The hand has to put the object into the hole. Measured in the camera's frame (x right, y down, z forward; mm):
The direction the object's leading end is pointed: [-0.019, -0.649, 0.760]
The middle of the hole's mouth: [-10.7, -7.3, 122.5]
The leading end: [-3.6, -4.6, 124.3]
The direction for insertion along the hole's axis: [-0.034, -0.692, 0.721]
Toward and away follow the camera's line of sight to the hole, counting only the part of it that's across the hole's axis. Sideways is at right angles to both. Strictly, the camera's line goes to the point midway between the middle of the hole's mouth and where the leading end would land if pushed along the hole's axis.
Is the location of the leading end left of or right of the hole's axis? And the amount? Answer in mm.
right, 7 mm

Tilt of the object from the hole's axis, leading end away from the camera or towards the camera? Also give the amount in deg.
away, 3°

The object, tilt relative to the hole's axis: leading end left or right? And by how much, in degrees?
right, 1°

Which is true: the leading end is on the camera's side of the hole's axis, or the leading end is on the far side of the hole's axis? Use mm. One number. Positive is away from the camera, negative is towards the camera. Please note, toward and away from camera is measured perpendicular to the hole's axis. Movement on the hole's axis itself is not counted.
3
